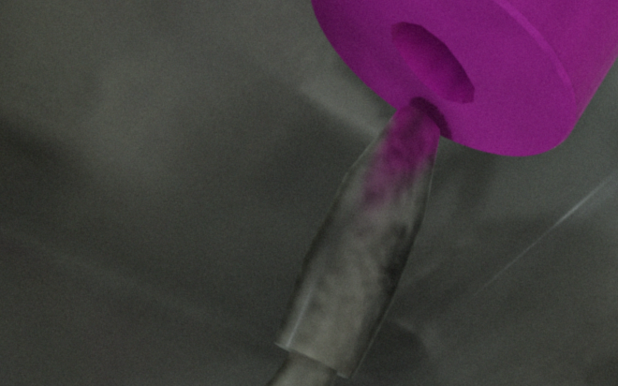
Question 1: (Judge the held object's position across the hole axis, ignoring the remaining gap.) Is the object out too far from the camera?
Yes
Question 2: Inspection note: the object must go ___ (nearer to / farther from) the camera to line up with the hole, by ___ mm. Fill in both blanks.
Nearer to, 9.3 mm
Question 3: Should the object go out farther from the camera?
No
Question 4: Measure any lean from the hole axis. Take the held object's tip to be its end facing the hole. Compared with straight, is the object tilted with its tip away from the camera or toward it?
It's tilted with its tip away from the camera.
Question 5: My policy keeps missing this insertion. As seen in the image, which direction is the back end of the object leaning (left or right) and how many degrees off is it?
Right, 9 degrees
